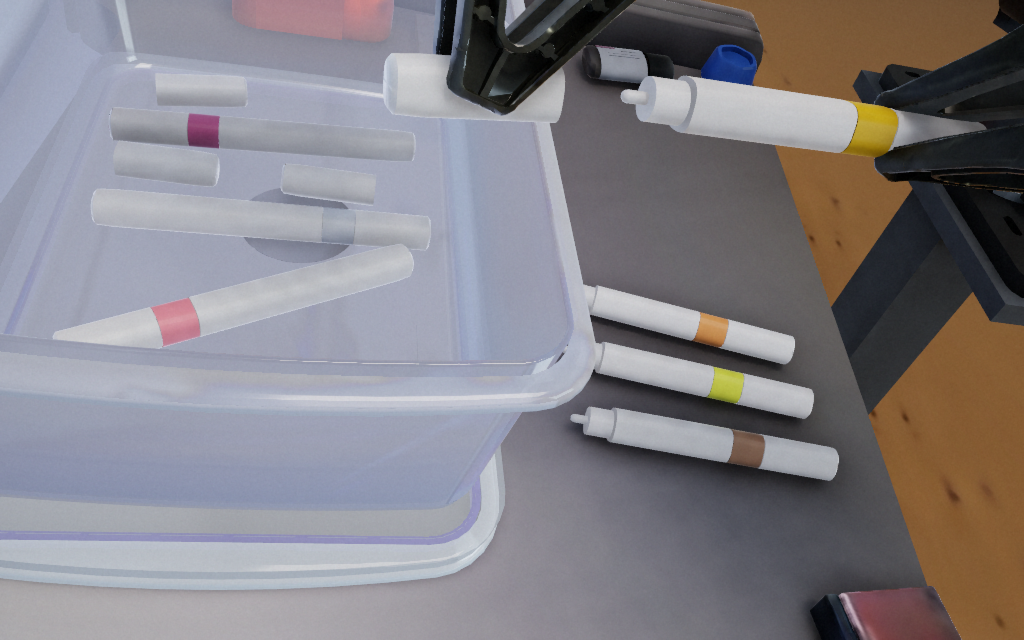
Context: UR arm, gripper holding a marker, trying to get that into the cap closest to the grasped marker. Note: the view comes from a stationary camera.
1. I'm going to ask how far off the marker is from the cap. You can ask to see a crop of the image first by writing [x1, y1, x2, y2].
[460, 0, 800, 340]
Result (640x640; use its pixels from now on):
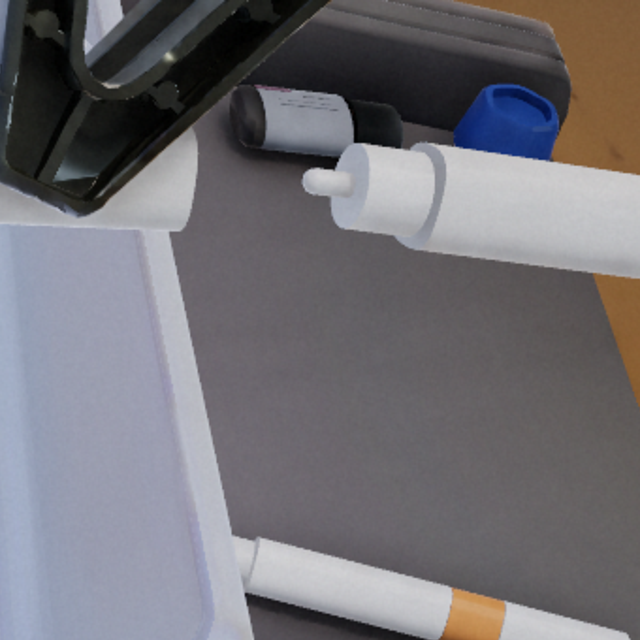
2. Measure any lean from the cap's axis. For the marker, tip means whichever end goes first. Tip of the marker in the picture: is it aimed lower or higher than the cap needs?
higher
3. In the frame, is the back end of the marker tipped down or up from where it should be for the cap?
down
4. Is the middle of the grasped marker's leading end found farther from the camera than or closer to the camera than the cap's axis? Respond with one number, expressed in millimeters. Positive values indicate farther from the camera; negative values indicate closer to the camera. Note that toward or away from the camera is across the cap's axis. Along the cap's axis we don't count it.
-0.1
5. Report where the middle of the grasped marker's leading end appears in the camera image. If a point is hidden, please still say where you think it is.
[303, 179]
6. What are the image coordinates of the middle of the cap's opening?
[176, 174]
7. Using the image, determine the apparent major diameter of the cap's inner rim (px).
96 px
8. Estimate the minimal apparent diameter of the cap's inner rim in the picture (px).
34 px
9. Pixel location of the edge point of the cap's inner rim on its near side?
[193, 175]
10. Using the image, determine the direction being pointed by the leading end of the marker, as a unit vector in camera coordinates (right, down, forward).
[-0.95, -0.05, -0.32]
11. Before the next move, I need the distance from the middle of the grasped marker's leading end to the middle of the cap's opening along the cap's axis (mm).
16.5 mm
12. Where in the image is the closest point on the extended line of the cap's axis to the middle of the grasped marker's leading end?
[303, 181]
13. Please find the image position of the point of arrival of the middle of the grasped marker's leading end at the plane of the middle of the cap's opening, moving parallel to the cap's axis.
[176, 172]
